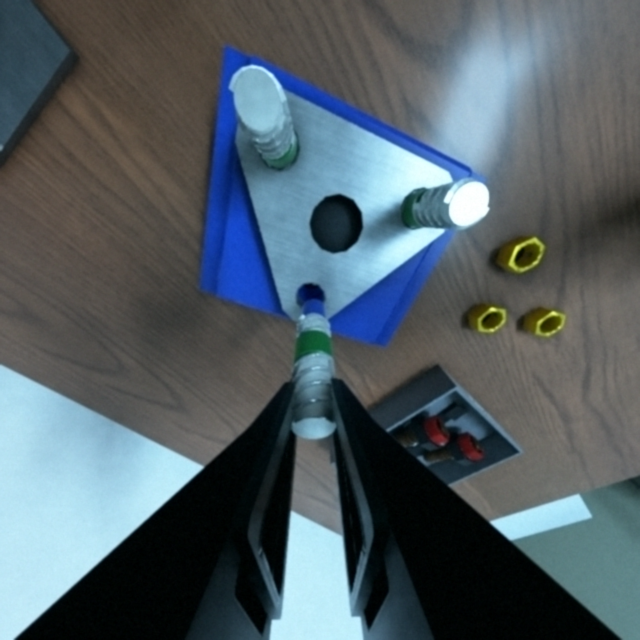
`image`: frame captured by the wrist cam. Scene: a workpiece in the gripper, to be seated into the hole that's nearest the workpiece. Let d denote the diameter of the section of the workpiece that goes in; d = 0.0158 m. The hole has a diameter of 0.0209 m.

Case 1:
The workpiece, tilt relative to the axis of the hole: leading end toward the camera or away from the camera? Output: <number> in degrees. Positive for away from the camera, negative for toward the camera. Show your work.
If it were straight, the workpiece would be seen about 23° from end-on
It's seen about 32° from end-on
Its tail end leans 32 - 23 = 9° away from the camera, so its leading end points toward the camera
Answer: -9
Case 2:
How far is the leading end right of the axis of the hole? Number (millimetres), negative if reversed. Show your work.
Leading end at [313, 306], hole at [310, 297]
Gap along the axis ≈ 10.0 mm
Pushed straight in, it lands at [313, 301]
Its miss has a component of 3.6 px right
Scale that way ≈ 1.33 px/mm
Offset = 3.6 / 1.33 = 2.7 mm
Answer: 2.7
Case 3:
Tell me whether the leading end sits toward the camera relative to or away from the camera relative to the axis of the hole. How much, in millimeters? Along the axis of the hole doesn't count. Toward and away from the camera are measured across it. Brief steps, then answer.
Leading end at [313, 306], hole at [310, 297]
Gap along the axis ≈ 10.0 mm
Pushed straight in, it lands at [313, 301]
Its miss has a component of 4.0 px away from the camera
Scale that way ≈ 1.25 px/mm
Offset = 4.0 / 1.25 = 3.2 mm
Answer: 3.2 mm away
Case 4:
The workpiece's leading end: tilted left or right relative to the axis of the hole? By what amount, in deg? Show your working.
Leading end at [313, 306]
50 mm back along its center line: [313, 358]
If it were straight, that would be at [312, 345]
The difference has a component of 2.0 px right
At about 1.99 px/mm, that's 2.0 / 1.99 = 1.0 mm
Its tail end leans asin(1.0 / 50) = 1° that way, so its leading end points left
Answer: 1 degree left
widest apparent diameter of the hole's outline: 30 px
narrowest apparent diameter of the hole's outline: 28 px
